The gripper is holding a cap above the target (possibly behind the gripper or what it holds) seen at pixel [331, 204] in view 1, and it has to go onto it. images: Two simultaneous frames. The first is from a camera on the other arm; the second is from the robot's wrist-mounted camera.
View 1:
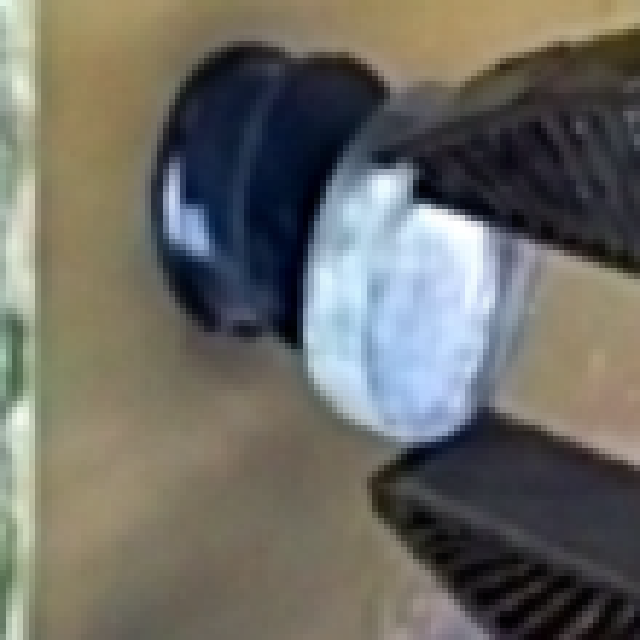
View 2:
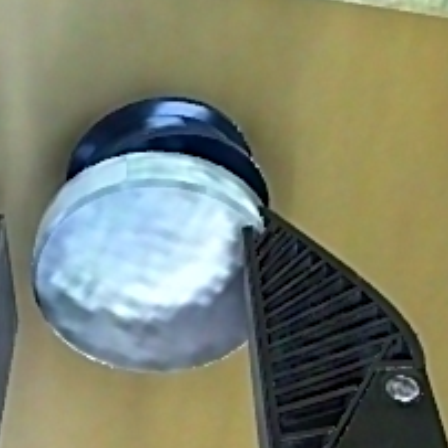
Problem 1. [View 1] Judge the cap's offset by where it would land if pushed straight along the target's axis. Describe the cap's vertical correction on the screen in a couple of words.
Move it up
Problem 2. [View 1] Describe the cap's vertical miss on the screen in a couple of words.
Too far down
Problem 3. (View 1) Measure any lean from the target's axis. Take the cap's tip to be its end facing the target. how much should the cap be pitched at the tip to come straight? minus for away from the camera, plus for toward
-4°
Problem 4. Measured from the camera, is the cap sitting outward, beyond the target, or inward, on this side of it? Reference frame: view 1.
Outward
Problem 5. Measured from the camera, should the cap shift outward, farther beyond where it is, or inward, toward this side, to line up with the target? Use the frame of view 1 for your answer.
Inward
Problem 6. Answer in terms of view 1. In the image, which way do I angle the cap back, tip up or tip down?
Tip down
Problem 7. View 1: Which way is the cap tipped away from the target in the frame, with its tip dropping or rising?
rising
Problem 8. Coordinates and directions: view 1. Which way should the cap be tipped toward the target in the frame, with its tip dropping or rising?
dropping
